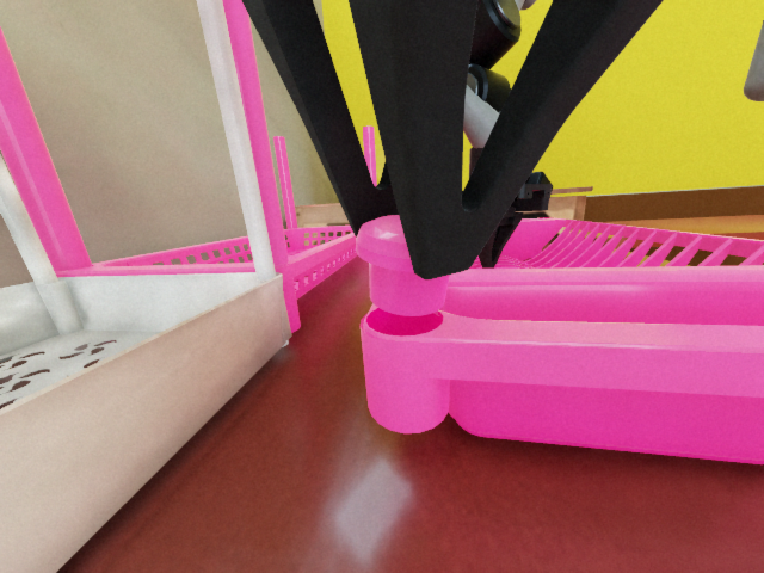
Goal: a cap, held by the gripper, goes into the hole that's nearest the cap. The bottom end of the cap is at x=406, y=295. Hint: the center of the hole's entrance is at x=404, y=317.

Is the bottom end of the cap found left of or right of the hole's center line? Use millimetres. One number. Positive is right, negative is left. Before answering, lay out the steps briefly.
Lower end at x=406, y=295, hole at x=404, y=317
Gap along the axis ≈ 7.8 mm
Pushed straight in, it lands at x=407, y=320
Its miss has a component of 3.2 px right
Scale that way ≈ 3.26 px/mm
Offset = 3.2 / 3.26 = 1.0 mm
Answer: 1.0
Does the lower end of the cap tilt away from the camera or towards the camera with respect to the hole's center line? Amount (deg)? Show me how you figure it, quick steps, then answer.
If it were straight, the cap would be seen about 71° from end-on
It's seen about 62° from end-on
Its back end leans 71 - 62 = 9° towards the camera, so its lower end points away from the camera
Answer: 9° away
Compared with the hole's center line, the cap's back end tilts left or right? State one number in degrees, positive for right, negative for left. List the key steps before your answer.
Lower end at x=406, y=295
10 mm back along its center line: x=409, y=264
If it were straight, that would be at x=405, y=262
The difference has a component of 3.6 px right
At about 3.57 px/mm, that's 3.6 / 3.57 = 1.0 mm
Its back end leans asin(1.0 / 10) = 6° that way, so its lower end points left
Answer: 6
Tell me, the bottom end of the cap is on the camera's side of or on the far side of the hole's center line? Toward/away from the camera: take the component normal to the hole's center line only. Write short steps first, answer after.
Lower end at x=406, y=295, hole at x=404, y=317
Gap along the axis ≈ 7.8 mm
Pushed straight in, it lands at x=407, y=320
Its miss has a component of 2.4 px towards the camera
Scale that way ≈ 1.35 px/mm
Offset = 2.4 / 1.35 = 1.8 mm
Answer: camera's side
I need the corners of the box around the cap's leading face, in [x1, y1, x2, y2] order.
[369, 279, 444, 316]
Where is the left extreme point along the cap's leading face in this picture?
x=369, y=293
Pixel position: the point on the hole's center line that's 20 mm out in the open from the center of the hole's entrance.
x=402, y=254
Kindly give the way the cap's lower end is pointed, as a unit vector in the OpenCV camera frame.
[-0.03, 0.89, 0.45]
